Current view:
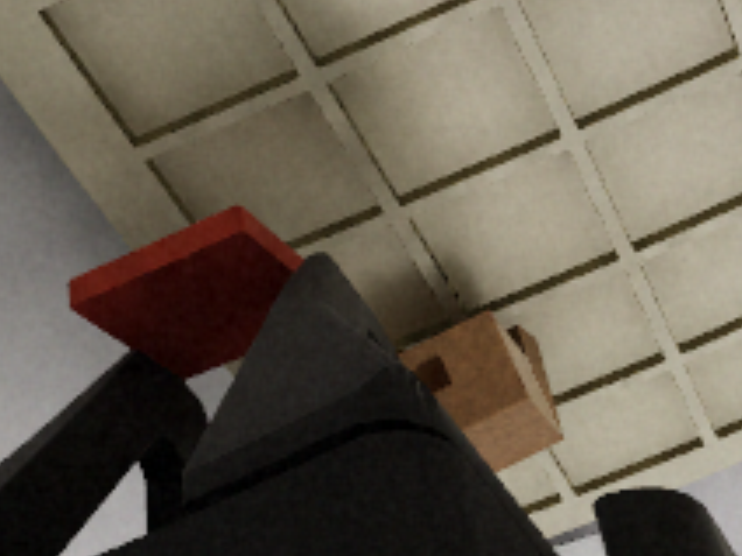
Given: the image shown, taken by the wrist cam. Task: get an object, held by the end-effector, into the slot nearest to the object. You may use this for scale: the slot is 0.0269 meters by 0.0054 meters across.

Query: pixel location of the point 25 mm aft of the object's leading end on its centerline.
(154,259)

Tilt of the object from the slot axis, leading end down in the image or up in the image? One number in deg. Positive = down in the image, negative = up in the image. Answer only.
4

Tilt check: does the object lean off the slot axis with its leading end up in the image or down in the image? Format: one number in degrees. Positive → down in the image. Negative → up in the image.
4

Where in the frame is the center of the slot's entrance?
(365,407)

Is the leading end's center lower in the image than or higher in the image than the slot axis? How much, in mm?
Higher, 2 mm

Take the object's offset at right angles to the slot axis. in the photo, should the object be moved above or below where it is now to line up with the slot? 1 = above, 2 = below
2

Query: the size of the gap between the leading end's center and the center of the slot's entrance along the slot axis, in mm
28 mm

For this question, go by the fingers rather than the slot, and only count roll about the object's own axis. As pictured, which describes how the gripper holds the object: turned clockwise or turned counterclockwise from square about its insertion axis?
It's held turned clockwise from square.

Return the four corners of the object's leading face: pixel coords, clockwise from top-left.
(177,356), (340,288), (345,315), (181,383)

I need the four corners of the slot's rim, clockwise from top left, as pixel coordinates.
(281,429), (439,354), (452,384), (292,459)

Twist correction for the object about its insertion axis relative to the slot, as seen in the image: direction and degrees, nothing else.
counterclockwise 7°

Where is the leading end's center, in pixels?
(259,337)

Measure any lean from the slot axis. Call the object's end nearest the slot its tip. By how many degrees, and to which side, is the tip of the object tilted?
7° to the right

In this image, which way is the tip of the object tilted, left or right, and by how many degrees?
Right, 7 degrees

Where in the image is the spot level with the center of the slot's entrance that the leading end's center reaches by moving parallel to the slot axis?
(333,397)
